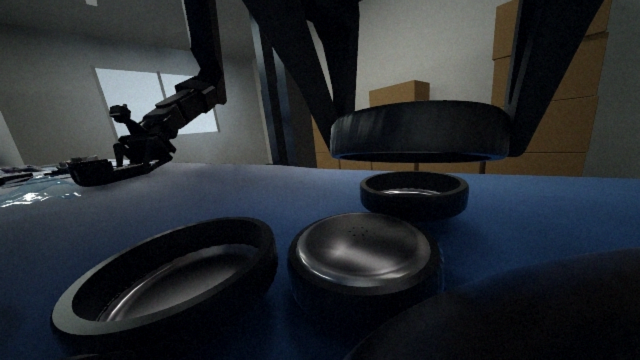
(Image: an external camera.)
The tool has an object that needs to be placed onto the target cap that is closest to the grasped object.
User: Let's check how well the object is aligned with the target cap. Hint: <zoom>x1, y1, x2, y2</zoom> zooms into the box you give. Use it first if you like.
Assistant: <zoom>230, 80, 510, 360</zoom>
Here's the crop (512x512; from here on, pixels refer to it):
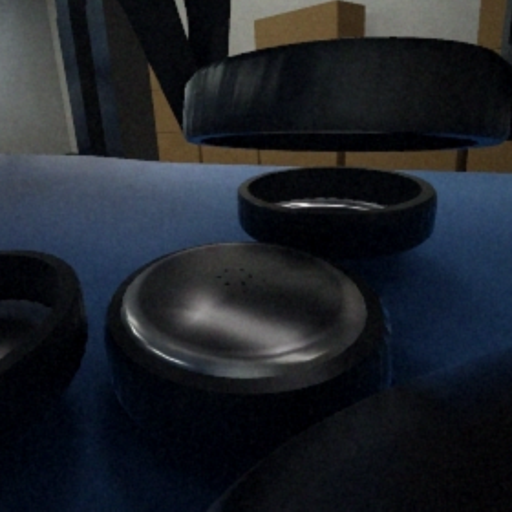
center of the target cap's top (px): (234, 276)
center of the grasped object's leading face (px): (321, 144)
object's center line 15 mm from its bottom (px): (325, 71)
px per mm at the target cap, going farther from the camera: 2.4
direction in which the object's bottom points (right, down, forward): [-0.04, 1.00, 0.04]
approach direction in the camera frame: [0.11, 0.97, 0.24]
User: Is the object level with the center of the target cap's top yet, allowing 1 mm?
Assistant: no
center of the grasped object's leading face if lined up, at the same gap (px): (226, 159)
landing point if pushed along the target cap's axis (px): (322, 256)
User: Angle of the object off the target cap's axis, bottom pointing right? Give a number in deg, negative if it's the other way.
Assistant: -4.8
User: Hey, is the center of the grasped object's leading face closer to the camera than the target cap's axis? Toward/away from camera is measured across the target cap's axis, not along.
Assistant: no
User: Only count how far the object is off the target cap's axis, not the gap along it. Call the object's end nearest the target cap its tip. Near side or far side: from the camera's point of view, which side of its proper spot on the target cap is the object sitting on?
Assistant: Far side
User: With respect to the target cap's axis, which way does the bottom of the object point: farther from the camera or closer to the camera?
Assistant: closer
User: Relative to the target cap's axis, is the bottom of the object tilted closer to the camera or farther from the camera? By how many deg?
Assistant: closer, 13.2°
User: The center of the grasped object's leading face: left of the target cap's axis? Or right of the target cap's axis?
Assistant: right
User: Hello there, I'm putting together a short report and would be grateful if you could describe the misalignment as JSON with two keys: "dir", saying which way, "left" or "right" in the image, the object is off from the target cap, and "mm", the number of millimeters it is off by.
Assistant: {"dir": "right", "mm": 18.4}
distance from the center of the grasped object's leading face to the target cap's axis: 2.12 cm
